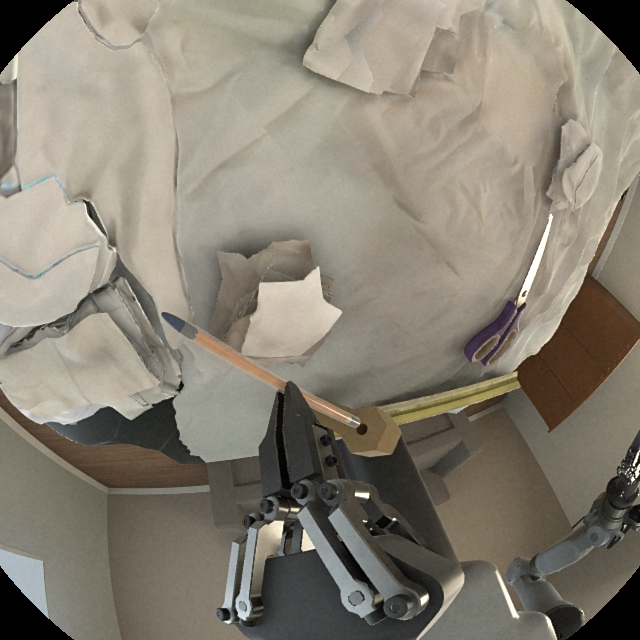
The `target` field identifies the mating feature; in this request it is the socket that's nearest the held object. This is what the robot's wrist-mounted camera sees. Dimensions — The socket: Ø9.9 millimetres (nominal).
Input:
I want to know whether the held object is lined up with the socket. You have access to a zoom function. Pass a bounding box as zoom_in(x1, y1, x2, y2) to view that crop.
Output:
zoom_in(310, 390, 410, 490)
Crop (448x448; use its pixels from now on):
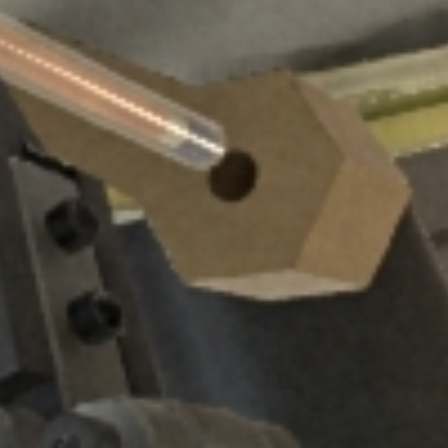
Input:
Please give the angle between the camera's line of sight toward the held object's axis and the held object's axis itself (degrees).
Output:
39
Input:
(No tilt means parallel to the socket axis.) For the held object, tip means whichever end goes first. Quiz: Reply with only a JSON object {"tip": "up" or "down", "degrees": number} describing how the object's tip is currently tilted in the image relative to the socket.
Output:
{"tip": "down", "degrees": 2}
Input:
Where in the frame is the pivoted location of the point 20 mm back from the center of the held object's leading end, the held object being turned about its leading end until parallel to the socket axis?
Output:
(142, 120)
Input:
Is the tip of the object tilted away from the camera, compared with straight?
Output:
No
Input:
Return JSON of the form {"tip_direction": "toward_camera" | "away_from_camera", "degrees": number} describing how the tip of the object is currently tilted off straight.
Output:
{"tip_direction": "toward_camera", "degrees": 8}
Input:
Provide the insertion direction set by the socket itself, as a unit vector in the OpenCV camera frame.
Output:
[0.57, 0.48, 0.67]
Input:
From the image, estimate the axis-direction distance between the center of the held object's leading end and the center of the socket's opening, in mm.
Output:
26.2
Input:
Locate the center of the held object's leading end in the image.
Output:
(207, 147)
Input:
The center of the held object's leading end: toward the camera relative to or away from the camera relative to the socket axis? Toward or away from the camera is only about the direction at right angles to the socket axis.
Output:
Toward
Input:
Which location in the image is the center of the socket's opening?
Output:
(232, 175)
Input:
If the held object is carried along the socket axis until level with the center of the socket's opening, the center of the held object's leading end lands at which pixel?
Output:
(278, 175)
